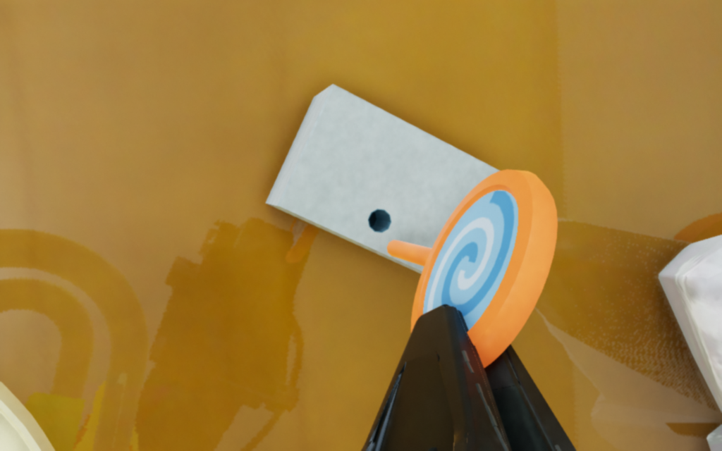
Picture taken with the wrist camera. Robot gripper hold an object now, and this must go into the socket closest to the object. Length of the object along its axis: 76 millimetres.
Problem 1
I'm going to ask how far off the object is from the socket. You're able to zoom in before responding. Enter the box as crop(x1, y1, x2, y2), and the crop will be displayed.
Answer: crop(320, 160, 450, 290)
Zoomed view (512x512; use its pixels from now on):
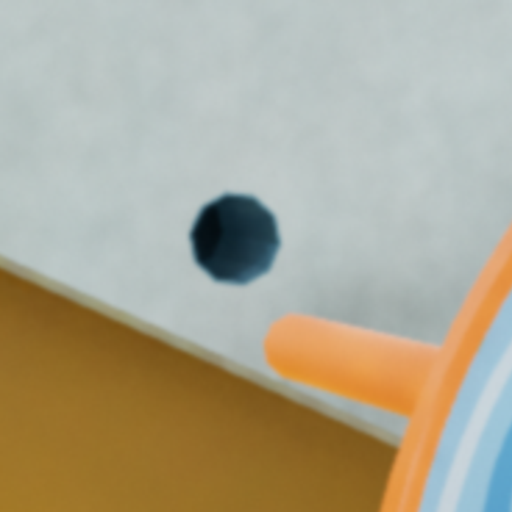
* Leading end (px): (290, 344)
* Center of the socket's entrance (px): (235, 239)
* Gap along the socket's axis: 9.8 mm
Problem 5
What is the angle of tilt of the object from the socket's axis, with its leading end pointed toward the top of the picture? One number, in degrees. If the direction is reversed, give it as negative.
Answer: -1
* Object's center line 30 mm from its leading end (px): (443, 387)
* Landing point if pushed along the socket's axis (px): (249, 332)
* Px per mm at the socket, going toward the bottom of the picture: 13.7
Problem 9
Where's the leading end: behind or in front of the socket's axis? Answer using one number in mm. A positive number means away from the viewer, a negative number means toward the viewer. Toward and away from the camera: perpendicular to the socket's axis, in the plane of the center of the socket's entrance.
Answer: 2.8
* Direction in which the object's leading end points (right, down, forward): [-0.25, -0.05, 0.97]
